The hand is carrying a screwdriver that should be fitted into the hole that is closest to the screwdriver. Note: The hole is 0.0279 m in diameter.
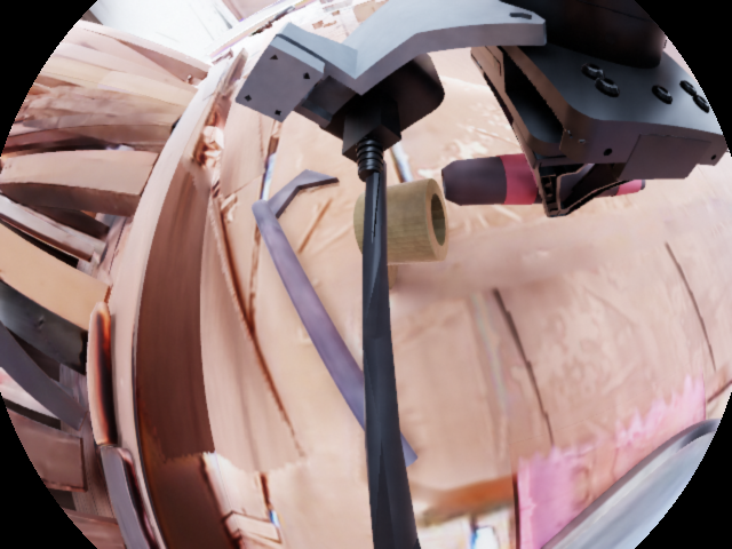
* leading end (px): (443, 184)
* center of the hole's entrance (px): (439, 219)
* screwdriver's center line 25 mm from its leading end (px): (490, 180)
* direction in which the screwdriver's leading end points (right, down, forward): [-0.97, 0.08, 0.24]
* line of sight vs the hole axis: 76°
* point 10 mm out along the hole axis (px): (457, 217)
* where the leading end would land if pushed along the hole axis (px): (433, 185)
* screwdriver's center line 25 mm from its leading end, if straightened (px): (491, 177)

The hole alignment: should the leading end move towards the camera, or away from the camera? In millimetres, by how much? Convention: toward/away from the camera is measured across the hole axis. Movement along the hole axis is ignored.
Hard to tell from this view: somewhere between 2.0 mm towards and 9.0 mm away. I'd look again from closer, or from another side.

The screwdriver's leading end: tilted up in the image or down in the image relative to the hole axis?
up

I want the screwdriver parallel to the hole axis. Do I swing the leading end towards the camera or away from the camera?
away

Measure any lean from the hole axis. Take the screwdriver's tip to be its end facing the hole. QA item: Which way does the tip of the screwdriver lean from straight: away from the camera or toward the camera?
The tip leans 17° toward the camera.
